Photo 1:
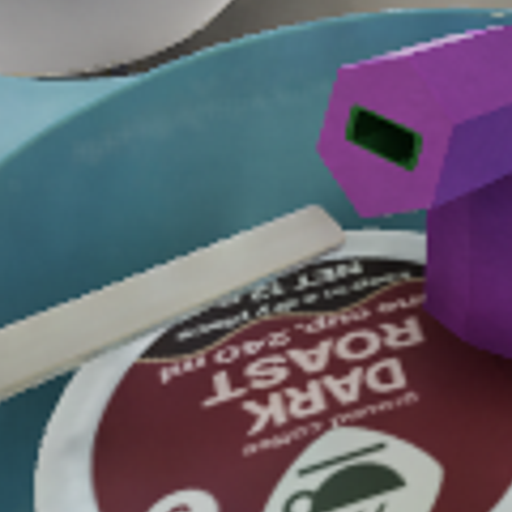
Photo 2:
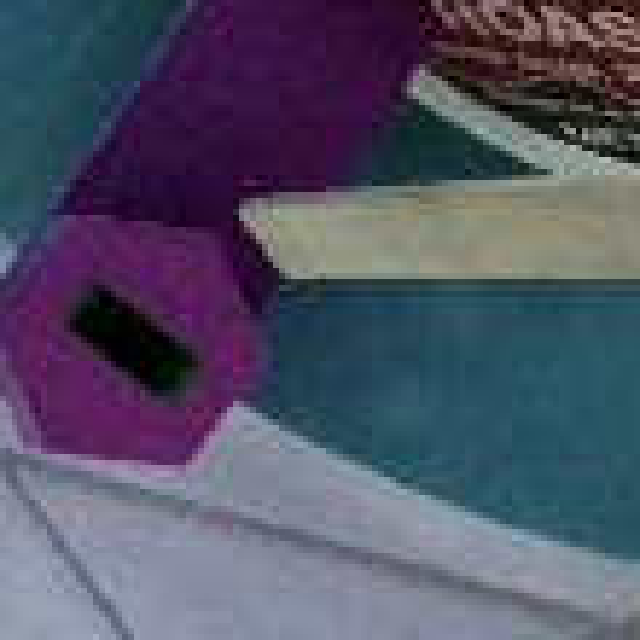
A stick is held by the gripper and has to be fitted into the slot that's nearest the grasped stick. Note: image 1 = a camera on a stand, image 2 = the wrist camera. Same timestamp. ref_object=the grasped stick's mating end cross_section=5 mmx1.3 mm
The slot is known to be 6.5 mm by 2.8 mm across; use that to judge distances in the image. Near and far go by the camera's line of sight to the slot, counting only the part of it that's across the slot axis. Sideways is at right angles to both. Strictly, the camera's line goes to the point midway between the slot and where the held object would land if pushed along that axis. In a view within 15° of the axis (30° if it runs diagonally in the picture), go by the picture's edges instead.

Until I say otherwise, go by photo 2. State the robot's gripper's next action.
Tilt the stick's back end 5° left, pivoting on its leading end. Turn it 16° counterclockwise, as seen from its back end. Shift the stick 7.4 mm left and 5.8 mm down in the image. Then push it straight in.
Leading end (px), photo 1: (331, 225)
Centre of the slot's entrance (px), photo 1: (383, 137)
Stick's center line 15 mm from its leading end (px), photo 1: (189, 283)
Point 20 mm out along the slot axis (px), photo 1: (211, 199)
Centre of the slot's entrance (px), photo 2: (132, 342)
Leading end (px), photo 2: (268, 237)
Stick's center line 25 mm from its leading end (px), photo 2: (375, 236)
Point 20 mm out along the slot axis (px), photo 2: (175, 347)
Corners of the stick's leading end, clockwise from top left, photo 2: (233, 208), (251, 194), (303, 266), (285, 279)
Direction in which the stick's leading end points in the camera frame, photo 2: [-0.28, 0.01, 0.96]
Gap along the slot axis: 0.5 mm
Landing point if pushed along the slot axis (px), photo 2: (267, 237)
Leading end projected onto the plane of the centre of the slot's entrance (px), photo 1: (335, 224)
